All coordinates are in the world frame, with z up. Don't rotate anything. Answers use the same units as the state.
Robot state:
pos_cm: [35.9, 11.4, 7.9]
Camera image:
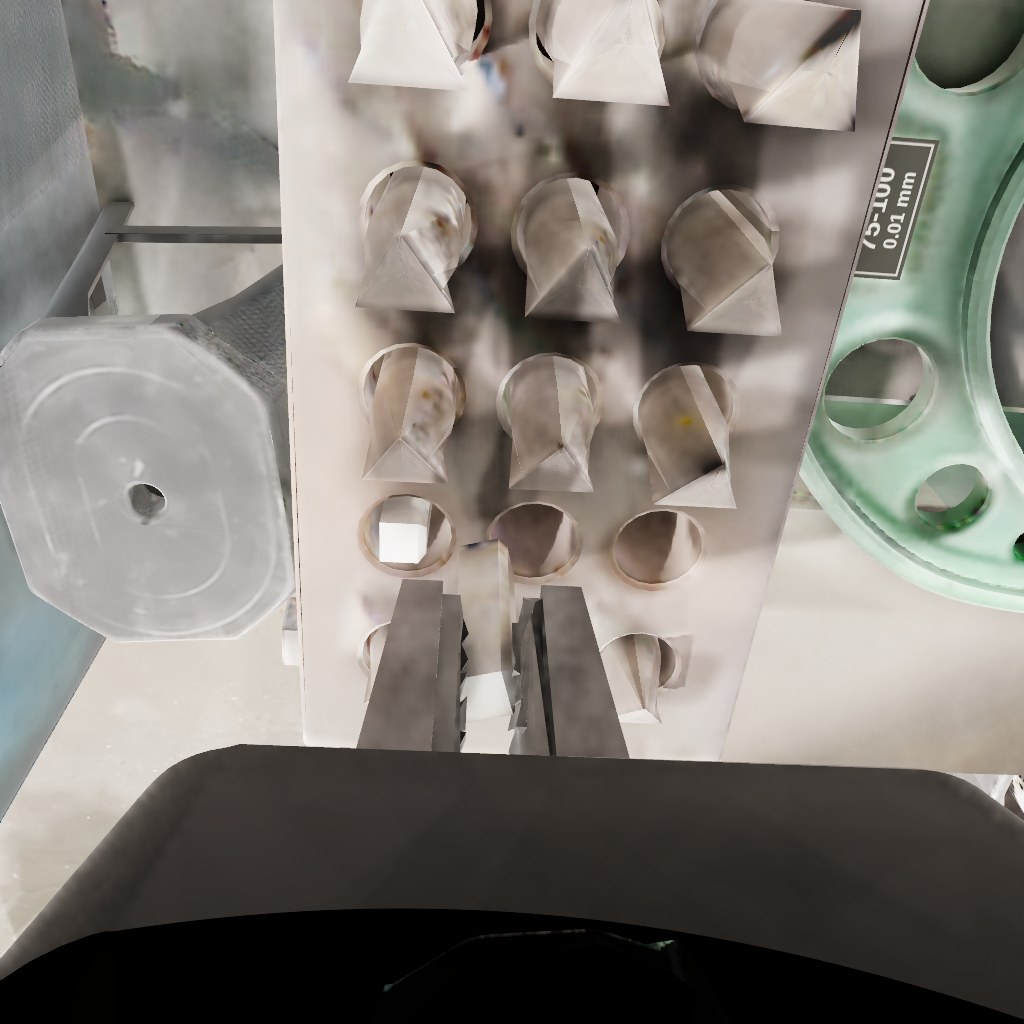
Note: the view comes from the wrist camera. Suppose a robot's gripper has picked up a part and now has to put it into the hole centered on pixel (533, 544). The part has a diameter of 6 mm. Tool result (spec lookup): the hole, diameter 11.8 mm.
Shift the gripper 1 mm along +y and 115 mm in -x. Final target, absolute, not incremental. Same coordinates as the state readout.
[24.4, 11.5, 7.9]
